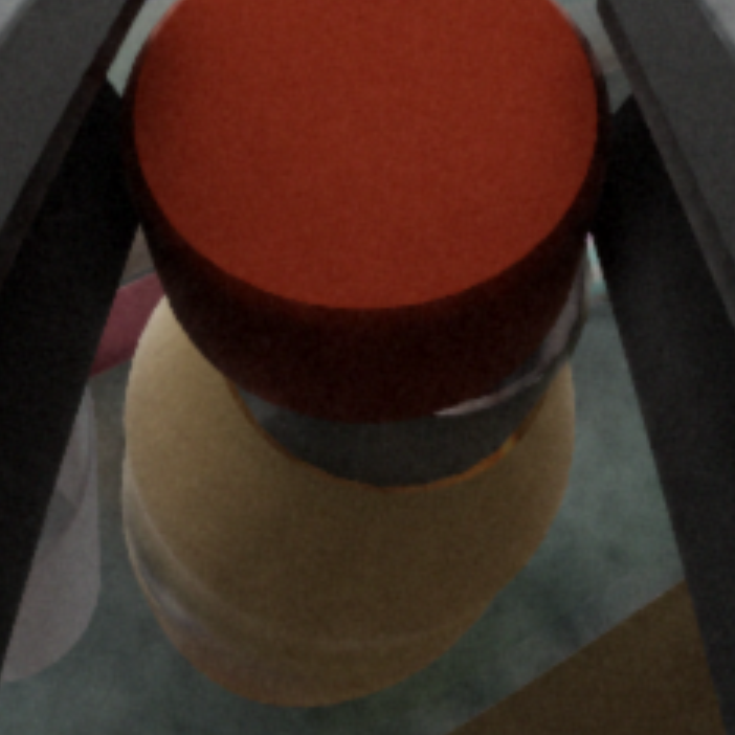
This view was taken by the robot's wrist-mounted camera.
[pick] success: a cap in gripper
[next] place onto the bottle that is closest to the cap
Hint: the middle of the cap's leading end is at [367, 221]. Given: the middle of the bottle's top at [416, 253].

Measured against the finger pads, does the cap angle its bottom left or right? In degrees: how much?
1 degree right

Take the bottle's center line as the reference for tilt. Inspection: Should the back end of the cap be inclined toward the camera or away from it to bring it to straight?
The back end should be inclined 4° away from the camera.

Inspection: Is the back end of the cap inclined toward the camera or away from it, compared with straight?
The back end is inclined 4° toward the camera.

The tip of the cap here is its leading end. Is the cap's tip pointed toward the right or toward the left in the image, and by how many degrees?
Toward the right, 9°

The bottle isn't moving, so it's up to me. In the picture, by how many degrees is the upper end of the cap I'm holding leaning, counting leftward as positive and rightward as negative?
9°
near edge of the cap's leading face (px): [296, 413]
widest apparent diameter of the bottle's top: 365 px
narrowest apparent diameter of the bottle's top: 314 px
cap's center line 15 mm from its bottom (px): [365, 131]
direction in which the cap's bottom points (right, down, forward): [-0.05, 0.52, 0.85]
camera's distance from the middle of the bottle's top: 11.8 cm
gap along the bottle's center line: 5 mm
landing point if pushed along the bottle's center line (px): [358, 246]
